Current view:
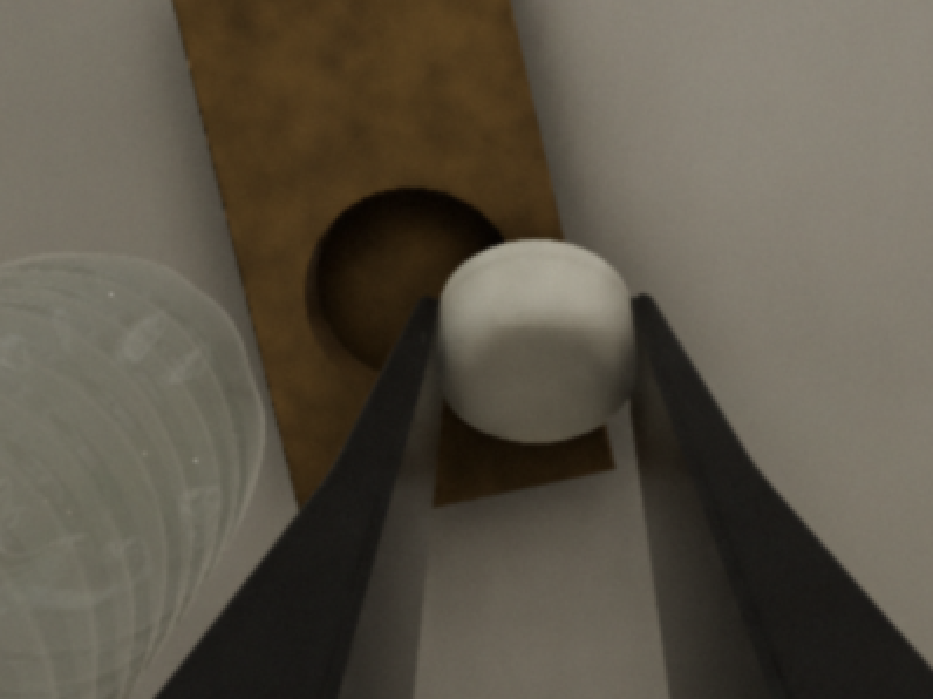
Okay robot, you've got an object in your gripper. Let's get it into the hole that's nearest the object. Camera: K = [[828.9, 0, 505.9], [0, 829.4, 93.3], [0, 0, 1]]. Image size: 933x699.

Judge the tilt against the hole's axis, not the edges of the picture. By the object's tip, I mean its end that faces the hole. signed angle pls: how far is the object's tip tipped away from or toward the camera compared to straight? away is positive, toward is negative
-26°
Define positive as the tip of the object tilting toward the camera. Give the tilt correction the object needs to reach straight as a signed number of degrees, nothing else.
-26
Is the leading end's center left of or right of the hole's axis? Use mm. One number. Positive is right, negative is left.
19.0
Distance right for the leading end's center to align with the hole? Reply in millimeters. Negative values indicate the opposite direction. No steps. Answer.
-19.0
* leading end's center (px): (534, 315)
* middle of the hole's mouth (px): (412, 294)
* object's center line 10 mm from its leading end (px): (536, 367)
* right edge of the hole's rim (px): (518, 313)
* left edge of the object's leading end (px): (438, 303)
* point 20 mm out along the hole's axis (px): (393, 339)
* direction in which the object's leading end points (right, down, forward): [0.01, -0.49, 0.87]
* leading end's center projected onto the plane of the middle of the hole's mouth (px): (533, 297)
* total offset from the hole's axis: 19.2 mm
